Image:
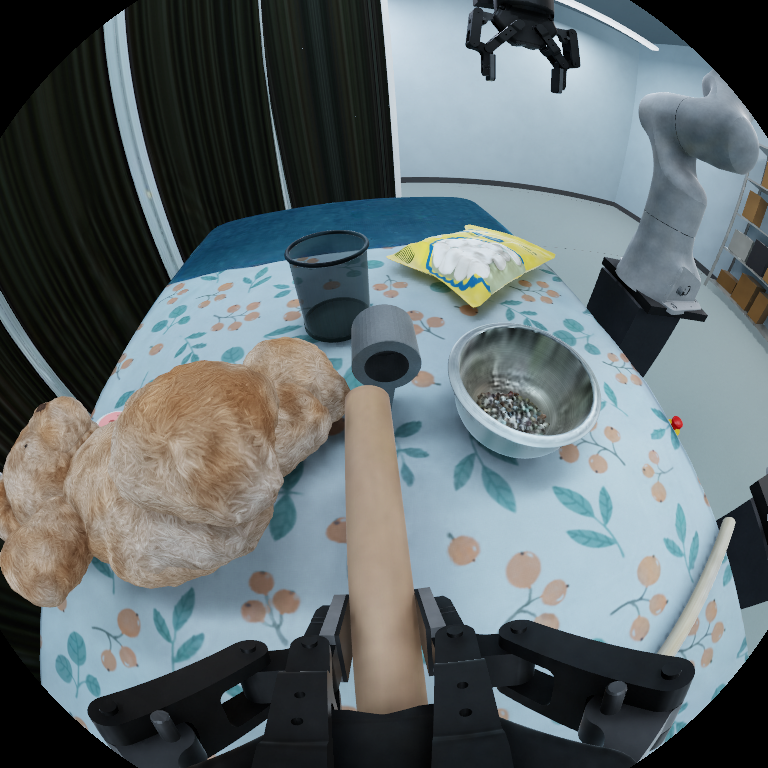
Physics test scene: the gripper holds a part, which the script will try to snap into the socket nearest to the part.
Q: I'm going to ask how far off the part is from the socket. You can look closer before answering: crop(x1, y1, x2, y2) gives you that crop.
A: crop(250, 310, 530, 590)
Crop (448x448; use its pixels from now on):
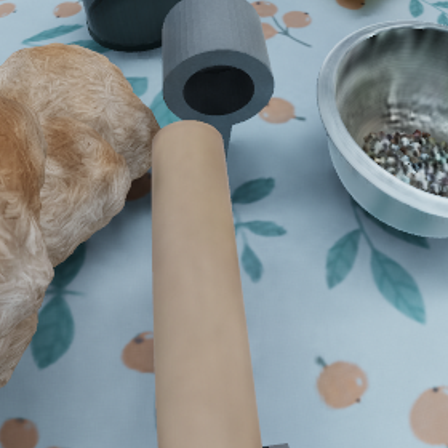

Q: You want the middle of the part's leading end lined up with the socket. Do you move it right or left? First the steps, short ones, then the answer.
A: Leading end at (187, 144), socket at (218, 91)
Gap along the axis ≈ 32.8 mm
Pushed straight in, it lands at (184, 83)
Its miss has a component of 33.6 px left
Scale that way ≈ 2.34 px/mm
Offset = 33.6 / 2.34 = 14.4 mm
Answer: right

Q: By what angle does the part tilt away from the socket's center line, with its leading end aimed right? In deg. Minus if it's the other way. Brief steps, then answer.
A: Leading end at (187, 144)
50 mm back along its center line: (195, 258)
If it were straight, that would be at (194, 264)
The difference has a component of 1.9 px right
At about 3.13 px/mm, that's 1.9 / 3.13 = 0.6 mm
Its back end leans asin(0.6 / 50) = 1° that way, so its leading end points left
Answer: -1

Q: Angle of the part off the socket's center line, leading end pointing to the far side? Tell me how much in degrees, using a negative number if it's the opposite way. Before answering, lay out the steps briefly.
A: Leading end at (187, 144)
50 mm back along its center line: (195, 258)
If it were straight, that would be at (194, 264)
The difference has a component of 5.5 px to the near side
At about 1.31 px/mm, that's 5.5 / 1.31 = 4.2 mm
Its back end leans asin(4.2 / 50) = 5° that way, so its leading end points to the far side
Answer: +5

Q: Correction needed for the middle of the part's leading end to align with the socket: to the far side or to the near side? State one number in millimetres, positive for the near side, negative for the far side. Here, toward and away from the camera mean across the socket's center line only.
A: -6.8

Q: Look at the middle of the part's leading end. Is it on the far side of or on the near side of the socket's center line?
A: near side
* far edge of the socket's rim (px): (219, 115)
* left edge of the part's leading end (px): (151, 147)
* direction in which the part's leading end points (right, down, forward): [-0.08, -0.69, 0.72]
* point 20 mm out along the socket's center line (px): (222, 126)
